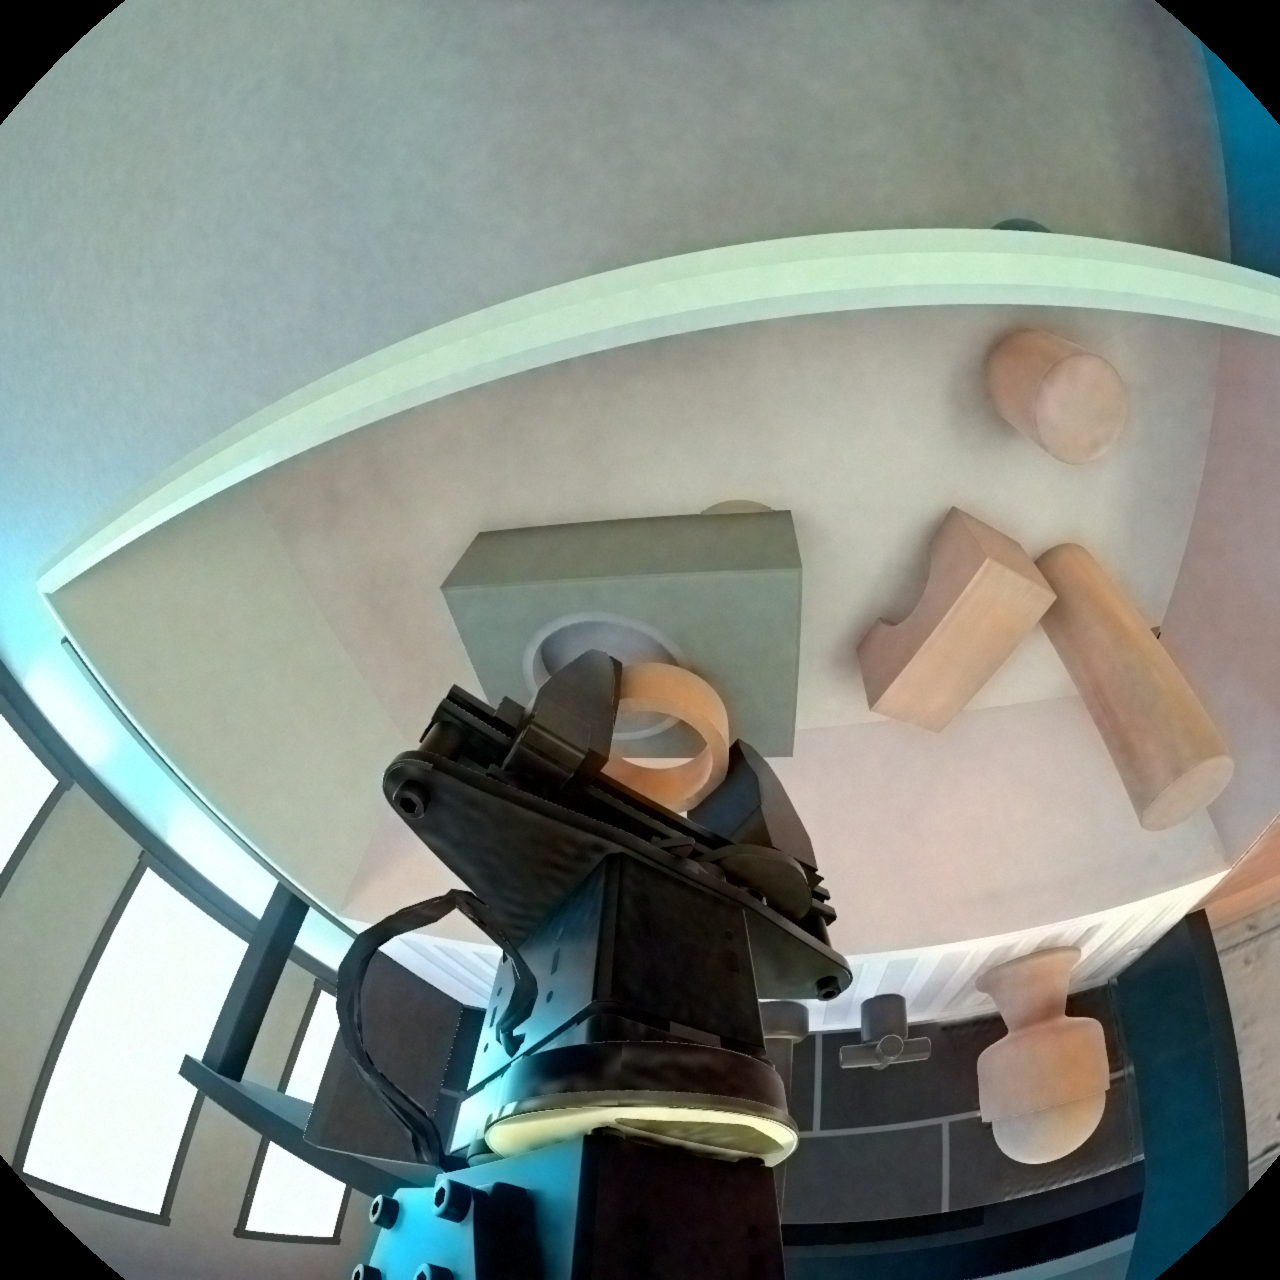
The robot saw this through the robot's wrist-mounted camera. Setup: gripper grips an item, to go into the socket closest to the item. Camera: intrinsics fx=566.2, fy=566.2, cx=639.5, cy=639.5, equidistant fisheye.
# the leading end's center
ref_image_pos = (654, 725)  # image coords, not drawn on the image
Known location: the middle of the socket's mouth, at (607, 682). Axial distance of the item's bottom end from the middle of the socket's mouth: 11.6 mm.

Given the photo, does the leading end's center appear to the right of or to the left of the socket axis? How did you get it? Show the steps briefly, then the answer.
Leading end at (654, 725), socket at (607, 682)
Gap along the axis ≈ 11.6 mm
Pushed straight in, it lands at (659, 695)
Its miss has a component of 53.8 px to the right
Scale that way ≈ 3.44 px/mm
Offset = 53.8 / 3.44 = 15.6 mm
Answer: Right
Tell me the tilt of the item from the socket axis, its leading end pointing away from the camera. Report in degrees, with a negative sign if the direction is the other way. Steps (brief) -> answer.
If it were straight, the item would be seen about 49° from end-on
It's seen about 38° from end-on
Its back end leans 49 - 38 = 11° nearer to the camera, so its leading end points further from the camera
Answer: 11
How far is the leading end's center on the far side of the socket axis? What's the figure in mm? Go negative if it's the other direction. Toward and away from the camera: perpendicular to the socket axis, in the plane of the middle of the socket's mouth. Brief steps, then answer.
Leading end at (654, 725), socket at (607, 682)
Gap along the axis ≈ 11.6 mm
Pushed straight in, it lands at (659, 695)
Its miss has a component of 3.2 px further from the camera
Scale that way ≈ 2.42 px/mm
Offset = 3.2 / 2.42 = 1.3 mm
Answer: 1.3
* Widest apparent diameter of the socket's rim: 154 px
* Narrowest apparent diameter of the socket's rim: 109 px
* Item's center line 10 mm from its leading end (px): (651, 748)
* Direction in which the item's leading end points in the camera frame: [0.11, -0.48, 0.87]
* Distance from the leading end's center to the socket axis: 15.7 mm
